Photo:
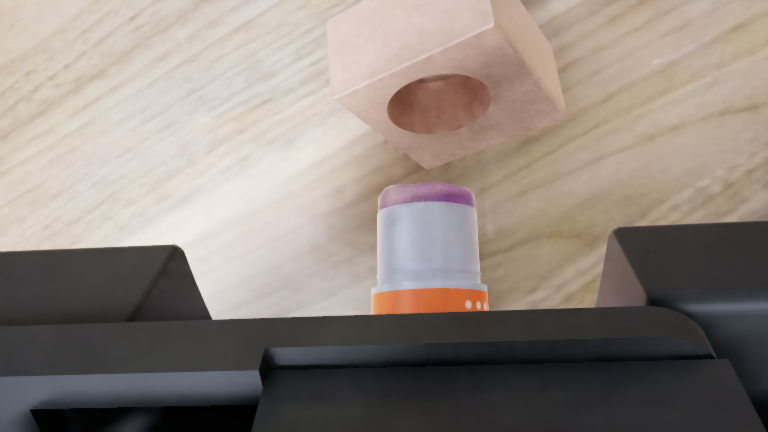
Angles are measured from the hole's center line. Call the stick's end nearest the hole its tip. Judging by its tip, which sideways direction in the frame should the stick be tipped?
Left

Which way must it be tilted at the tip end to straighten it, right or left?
left

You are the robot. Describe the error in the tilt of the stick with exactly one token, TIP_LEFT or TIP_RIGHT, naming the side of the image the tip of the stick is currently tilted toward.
TIP_RIGHT

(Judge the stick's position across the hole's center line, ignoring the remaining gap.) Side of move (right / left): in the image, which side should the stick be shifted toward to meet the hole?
Right

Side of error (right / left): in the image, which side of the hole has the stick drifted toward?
Left

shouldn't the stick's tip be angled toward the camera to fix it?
no

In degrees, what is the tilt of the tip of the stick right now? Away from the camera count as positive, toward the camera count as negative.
-12.0°

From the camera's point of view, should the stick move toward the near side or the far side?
Toward the far side.

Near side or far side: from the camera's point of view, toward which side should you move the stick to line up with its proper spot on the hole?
Far side
